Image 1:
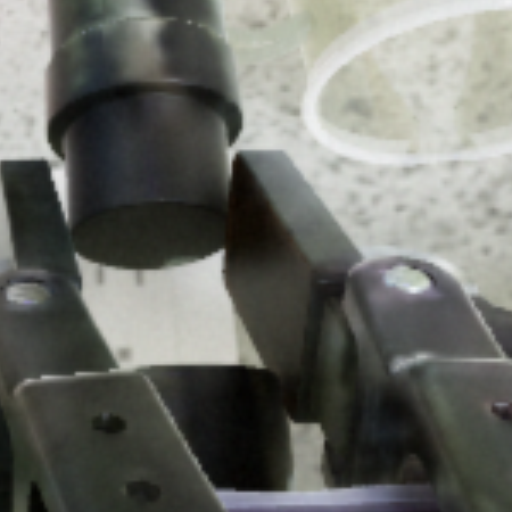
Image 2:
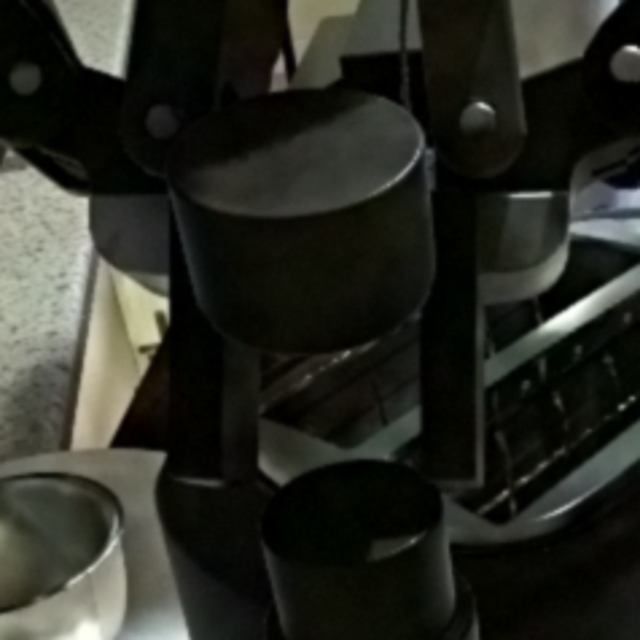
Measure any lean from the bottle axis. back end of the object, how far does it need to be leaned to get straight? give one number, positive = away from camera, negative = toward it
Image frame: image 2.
+9°
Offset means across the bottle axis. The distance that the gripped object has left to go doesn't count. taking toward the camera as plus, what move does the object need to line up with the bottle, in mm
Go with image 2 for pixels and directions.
+12.0 mm
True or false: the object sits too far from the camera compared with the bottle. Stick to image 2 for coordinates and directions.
True
